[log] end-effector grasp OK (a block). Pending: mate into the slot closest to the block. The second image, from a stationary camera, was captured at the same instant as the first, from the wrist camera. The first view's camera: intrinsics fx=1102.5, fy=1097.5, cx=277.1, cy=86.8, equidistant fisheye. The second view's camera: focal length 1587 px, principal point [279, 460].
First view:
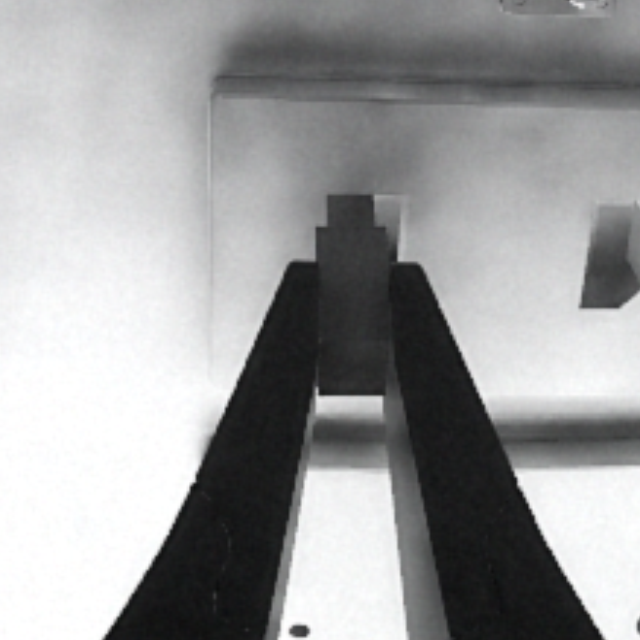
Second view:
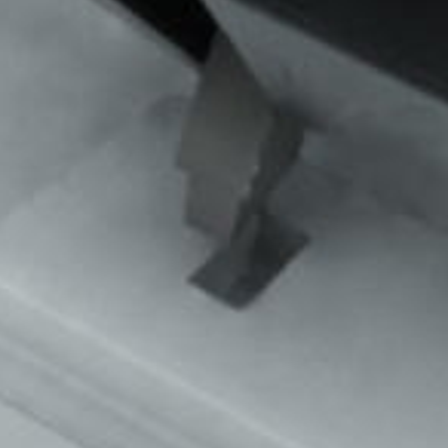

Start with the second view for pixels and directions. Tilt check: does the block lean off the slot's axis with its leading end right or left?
Right
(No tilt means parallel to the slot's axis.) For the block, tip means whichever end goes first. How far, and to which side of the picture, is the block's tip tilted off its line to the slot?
4° to the right
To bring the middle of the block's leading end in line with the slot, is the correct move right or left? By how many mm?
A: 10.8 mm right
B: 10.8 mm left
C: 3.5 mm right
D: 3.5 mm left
C
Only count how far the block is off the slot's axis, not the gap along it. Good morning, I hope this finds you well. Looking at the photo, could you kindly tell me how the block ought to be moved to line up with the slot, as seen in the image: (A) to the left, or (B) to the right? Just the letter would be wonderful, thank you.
B
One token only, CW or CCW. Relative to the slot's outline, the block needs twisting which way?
CW
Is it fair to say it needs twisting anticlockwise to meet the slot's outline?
No
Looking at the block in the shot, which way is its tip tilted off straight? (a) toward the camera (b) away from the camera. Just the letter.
b
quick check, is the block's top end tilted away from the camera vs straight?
no
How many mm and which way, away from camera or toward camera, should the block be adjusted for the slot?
5.3 mm toward the camera.
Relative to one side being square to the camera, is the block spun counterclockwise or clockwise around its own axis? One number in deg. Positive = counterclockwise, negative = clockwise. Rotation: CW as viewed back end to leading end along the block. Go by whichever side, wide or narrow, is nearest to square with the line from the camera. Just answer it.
-20
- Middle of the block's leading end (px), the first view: [349, 246]
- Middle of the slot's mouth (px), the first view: [380, 255]
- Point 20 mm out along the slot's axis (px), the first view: [389, 319]
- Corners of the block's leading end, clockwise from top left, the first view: [326, 194], [373, 194], [370, 295], [327, 296]
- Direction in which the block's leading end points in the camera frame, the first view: [0.03, -0.48, 0.88]
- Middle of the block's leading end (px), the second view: [242, 188]
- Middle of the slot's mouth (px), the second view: [252, 258]
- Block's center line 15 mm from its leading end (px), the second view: [260, 93]
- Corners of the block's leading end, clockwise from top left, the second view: [253, 133], [300, 155], [230, 246], [182, 223]
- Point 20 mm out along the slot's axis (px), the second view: [295, 118]
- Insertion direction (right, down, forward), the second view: [-0.25, 0.69, 0.67]
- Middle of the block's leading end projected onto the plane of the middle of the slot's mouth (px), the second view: [231, 225]
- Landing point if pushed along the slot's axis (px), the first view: [348, 230]
